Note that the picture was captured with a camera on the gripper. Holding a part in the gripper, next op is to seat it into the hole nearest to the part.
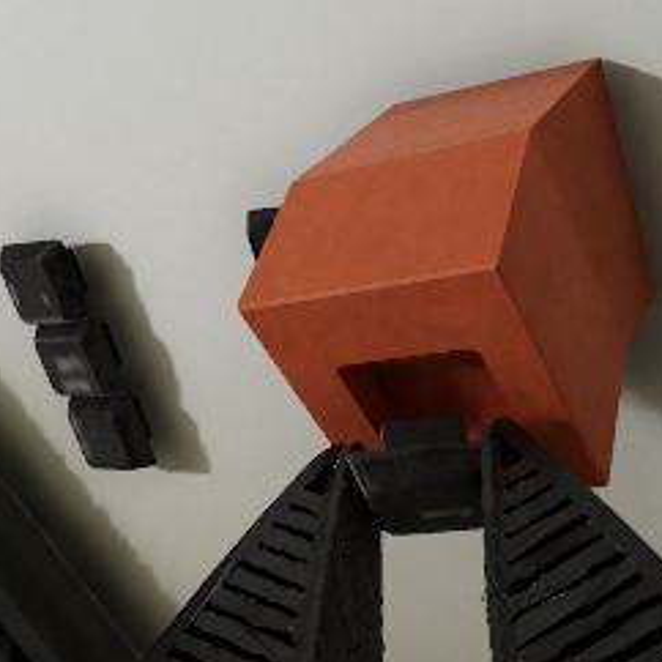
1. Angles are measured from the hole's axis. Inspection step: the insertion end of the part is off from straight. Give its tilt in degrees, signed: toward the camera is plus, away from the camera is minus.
10°
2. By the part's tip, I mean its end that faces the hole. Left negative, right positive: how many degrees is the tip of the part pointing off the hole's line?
-16°
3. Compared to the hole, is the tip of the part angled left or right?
Left.
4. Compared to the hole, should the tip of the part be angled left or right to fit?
Right.
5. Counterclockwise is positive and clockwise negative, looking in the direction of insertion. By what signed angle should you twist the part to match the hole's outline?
+17°
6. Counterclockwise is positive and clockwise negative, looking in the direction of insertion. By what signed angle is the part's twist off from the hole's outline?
-17°
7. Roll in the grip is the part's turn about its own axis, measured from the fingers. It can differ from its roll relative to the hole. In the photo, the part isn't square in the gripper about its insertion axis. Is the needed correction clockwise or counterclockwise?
Counterclockwise
